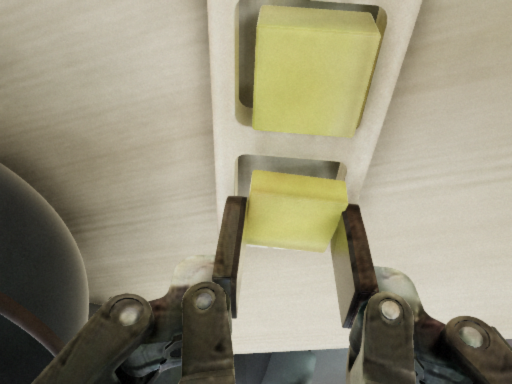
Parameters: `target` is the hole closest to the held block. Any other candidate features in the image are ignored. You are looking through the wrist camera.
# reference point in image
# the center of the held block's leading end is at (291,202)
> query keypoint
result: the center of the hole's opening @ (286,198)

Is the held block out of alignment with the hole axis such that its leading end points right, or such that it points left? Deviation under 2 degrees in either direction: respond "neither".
neither

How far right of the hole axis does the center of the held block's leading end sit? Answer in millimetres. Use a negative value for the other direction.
2.0

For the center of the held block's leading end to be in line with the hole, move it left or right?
Left

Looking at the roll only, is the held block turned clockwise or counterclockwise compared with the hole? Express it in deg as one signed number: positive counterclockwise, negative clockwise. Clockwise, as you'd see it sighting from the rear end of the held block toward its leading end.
-4

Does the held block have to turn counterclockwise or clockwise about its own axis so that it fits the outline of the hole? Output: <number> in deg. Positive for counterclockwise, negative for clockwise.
4

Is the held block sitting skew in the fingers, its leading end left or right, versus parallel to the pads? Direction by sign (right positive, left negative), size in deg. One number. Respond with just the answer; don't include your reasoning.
0

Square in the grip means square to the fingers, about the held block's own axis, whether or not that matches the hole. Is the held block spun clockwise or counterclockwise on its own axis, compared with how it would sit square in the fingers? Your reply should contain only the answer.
Clockwise

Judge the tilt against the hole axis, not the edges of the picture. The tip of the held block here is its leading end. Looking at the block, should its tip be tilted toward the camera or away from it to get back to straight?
away

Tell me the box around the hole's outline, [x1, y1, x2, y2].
[234, 153, 349, 236]

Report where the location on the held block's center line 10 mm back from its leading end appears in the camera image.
(291,224)

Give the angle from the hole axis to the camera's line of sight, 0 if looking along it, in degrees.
44

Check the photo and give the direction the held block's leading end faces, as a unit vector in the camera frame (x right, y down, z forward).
[0.07, -0.76, 0.64]

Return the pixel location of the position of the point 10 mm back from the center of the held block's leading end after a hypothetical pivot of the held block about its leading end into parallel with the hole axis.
(291,222)

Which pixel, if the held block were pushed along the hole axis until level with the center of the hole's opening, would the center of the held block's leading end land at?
(291,198)

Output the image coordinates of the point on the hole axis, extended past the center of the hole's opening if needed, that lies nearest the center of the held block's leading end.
(285,203)
